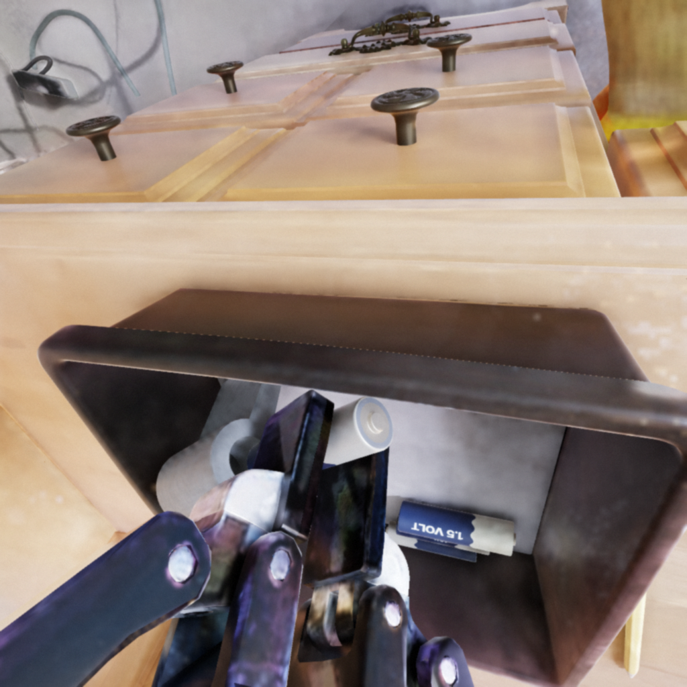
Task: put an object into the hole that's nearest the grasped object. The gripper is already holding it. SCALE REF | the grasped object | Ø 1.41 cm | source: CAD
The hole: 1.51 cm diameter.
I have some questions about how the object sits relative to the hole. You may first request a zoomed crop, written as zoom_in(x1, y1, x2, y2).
zoom_in(200, 330, 400, 530)
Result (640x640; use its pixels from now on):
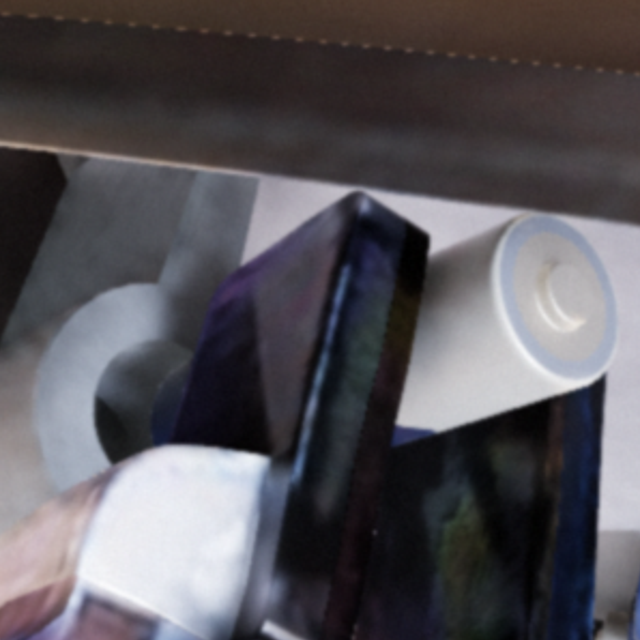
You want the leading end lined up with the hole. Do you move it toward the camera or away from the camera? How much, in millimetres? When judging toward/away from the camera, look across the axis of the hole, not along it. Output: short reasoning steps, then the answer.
Leading end at (209, 428), hole at (162, 414)
Gap along the axis ≈ 0.9 mm
Pushed straight in, it lands at (204, 430)
Its miss has a component of 33.5 px away from the camera
Scale that way ≈ 8.62 px/mm
Offset = 33.5 / 8.62 = 3.9 mm
=> Toward, 3.9 mm
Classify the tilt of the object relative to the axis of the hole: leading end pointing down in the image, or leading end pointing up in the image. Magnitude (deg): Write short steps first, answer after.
Leading end at (209, 428)
50 mm back along its center line: (567, 293)
If it were straight, that would be at (561, 279)
The difference has a component of 15.5 px down in the image
At about 13.07 px/mm, that's 15.5 / 13.07 = 1.2 mm
Its back end leans asin(1.2 / 50) = 1° that way, so its leading end points up in the image
=> Up, 1°
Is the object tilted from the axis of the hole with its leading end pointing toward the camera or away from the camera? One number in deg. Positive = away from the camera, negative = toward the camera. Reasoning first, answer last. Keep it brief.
If it were straight, the object would be seen about 35° from end-on
It's seen about 35° from end-on
Its back end leans 35 - 35 = 0°
=> 0
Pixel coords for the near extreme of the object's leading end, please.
(152, 454)
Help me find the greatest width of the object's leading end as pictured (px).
144 px
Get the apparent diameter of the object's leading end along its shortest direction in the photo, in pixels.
118 px
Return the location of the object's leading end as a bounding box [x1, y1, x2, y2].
[147, 359, 267, 501]
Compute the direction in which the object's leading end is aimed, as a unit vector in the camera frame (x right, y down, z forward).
[-0.67, 0.38, 0.64]
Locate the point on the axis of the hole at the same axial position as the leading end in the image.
(167, 412)
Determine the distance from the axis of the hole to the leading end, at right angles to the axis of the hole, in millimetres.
5.0 mm
